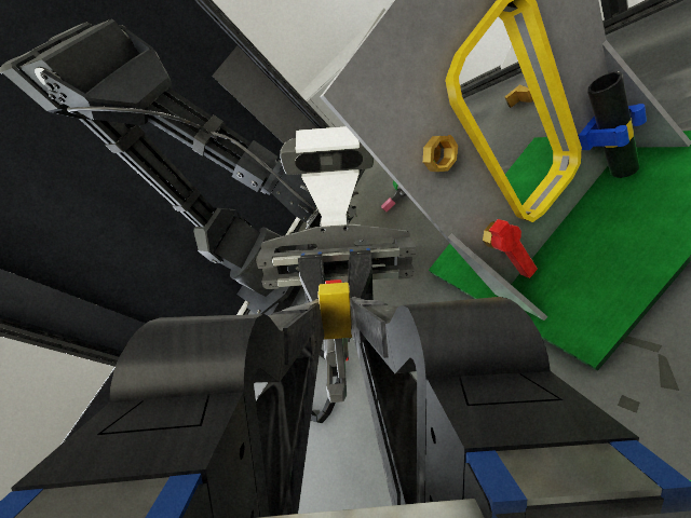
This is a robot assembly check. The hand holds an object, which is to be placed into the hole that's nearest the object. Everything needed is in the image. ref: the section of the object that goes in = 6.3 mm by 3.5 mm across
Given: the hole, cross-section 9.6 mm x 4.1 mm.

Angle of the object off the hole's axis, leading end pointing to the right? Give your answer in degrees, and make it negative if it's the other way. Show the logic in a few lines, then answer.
Leading end at [342, 375]
30 mm back along its center line: [337, 324]
If it were straight, that would be at [336, 327]
The difference has a component of 0.9 px to the right
At about 2.41 px/mm, that's 0.9 / 2.41 = 0.4 mm
Its tail end leans asin(0.4 / 30) = 1° that way, so its leading end points to the left
Answer: -1
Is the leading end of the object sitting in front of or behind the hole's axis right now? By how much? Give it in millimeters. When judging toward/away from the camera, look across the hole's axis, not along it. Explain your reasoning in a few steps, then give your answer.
Leading end at [342, 375], hole at [335, 373]
Gap along the axis ≈ 0.6 mm
Pushed straight in, it lands at [342, 376]
Its miss has a component of 3.8 px toward the viewer
Scale that way ≈ 1.82 px/mm
Offset = 3.8 / 1.82 = 2.1 mm
Answer: in front, 2.1 mm
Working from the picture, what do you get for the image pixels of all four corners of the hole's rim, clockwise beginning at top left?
[330, 365], [340, 364], [340, 382], [330, 383]
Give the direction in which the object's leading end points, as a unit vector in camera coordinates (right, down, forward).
[0.06, 0.90, 0.43]
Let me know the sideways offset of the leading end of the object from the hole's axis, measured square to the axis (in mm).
3.6 mm
